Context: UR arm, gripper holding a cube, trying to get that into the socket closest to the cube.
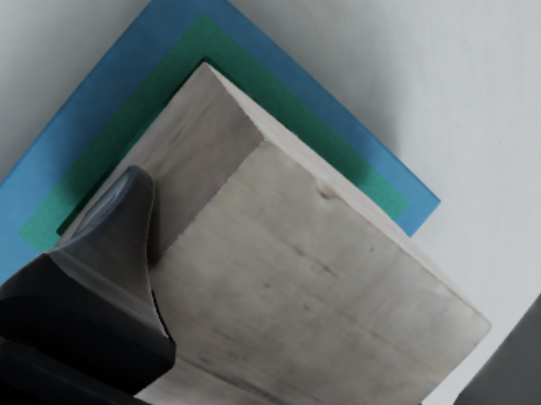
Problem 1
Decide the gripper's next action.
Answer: Swing the cube's back end 10° to the near side, pivoting on its leading end. Turn it 2° clockwise, as seen from its back end. Shift the cube 1.0 mm to the far side. Then slide it straight in.
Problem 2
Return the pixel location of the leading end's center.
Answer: [219, 226]
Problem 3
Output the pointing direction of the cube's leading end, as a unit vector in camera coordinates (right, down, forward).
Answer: [-0.16, -0.32, 0.93]
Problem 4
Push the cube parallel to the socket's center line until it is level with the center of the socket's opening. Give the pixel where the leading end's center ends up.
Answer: [216, 218]
